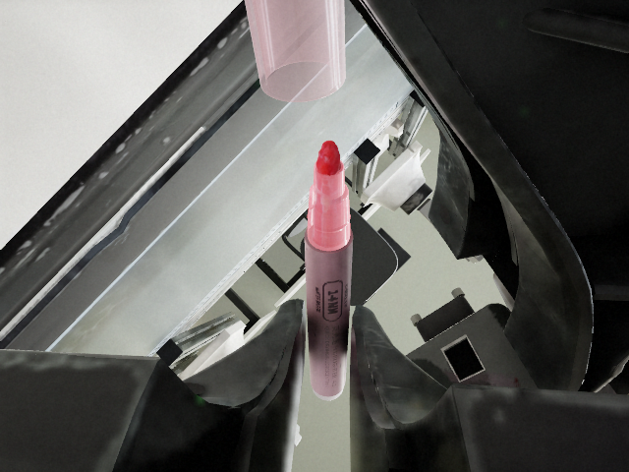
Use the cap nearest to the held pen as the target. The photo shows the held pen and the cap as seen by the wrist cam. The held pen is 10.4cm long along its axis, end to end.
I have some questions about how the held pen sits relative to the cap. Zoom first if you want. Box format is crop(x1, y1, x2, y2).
crop(150, 0, 530, 380)
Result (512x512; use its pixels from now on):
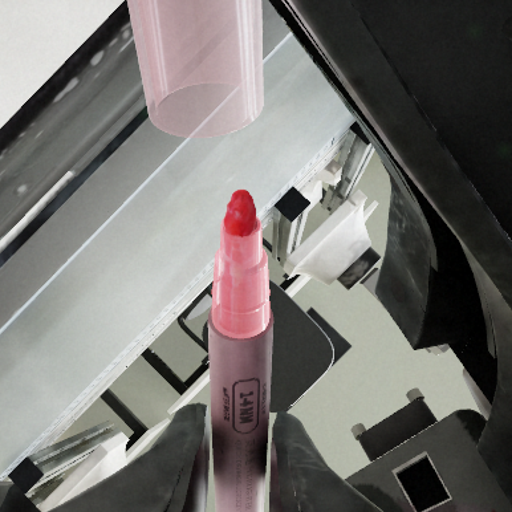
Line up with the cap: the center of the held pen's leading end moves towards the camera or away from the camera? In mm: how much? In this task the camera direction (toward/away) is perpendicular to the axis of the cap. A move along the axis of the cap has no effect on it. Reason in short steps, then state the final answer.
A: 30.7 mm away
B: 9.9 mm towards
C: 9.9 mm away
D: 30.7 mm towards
Leading end at (242, 191), cap at (205, 107)
Gap along the axis ≈ 18.6 mm
Pushed straight in, it lands at (234, 62)
Its miss has a component of 41.9 px away from the camera
Scale that way ≈ 4.24 px/mm
Offset = 41.9 / 4.24 = 9.9 mm
Final answer: B
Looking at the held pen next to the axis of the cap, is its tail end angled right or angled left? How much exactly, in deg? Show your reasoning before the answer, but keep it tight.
Leading end at (242, 191)
50 mm back along its center line: (240, 399)
If it were straight, that would be at (255, 400)
The difference has a component of 14.5 px left
At about 5.09 px/mm, that's 14.5 / 5.09 = 2.8 mm
Its tail end leans asin(2.8 / 50) = 3° that way, so its leading end points right
Final answer: Left, 3°
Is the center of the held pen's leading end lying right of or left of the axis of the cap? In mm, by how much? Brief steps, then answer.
Leading end at (242, 191), cap at (205, 107)
Gap along the axis ≈ 18.6 mm
Pushed straight in, it lands at (234, 62)
Its miss has a component of 31.7 px right
Scale that way ≈ 8.76 px/mm
Offset = 31.7 / 8.76 = 3.6 mm
Final answer: Right, 3.6 mm
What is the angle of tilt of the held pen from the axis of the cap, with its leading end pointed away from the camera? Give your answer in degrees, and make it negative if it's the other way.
-1
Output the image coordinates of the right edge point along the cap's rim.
(255, 102)
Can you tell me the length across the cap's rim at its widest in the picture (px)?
99 px
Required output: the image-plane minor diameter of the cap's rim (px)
50 px
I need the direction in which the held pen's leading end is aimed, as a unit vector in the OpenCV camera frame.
[-0.02, -0.68, -0.74]
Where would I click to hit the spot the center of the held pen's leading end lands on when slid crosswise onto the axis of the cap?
(219, 238)
